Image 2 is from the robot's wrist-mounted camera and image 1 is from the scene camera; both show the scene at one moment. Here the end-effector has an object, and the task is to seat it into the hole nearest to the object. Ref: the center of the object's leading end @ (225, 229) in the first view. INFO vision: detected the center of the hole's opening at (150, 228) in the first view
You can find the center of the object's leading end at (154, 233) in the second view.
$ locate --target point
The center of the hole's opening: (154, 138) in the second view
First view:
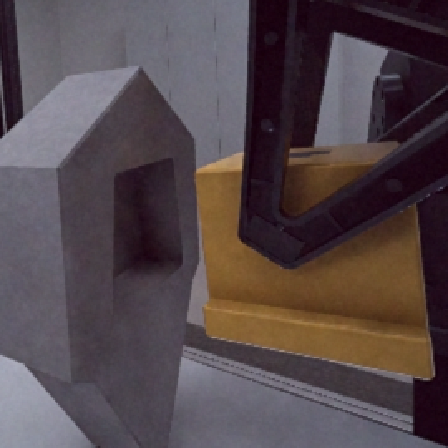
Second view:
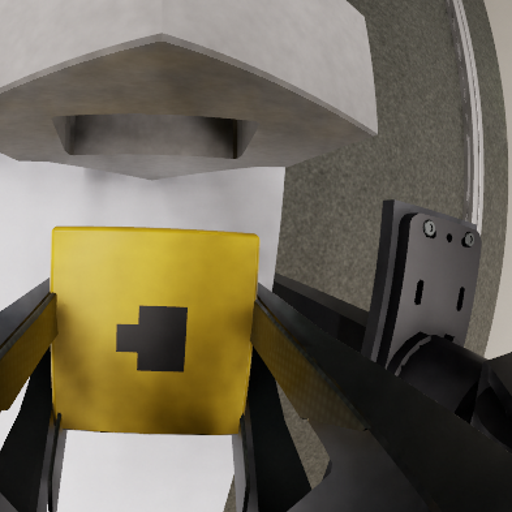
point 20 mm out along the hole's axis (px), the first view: (207, 234)
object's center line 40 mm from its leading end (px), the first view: (384, 234)
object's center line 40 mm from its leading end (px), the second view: (148, 379)
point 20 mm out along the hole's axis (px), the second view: (153, 211)
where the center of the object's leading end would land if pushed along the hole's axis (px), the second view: (156, 136)
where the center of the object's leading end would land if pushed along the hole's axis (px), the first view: (150, 221)
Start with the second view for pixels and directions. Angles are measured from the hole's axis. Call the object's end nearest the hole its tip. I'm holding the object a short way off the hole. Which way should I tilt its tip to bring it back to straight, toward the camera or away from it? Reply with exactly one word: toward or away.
toward
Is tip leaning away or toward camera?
away
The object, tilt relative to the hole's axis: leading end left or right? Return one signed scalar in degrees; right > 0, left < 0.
1
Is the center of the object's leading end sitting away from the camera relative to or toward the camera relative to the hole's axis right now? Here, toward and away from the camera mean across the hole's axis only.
toward
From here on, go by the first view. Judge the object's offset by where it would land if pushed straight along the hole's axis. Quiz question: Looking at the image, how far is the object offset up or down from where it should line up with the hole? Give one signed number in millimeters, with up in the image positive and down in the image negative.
+2 mm
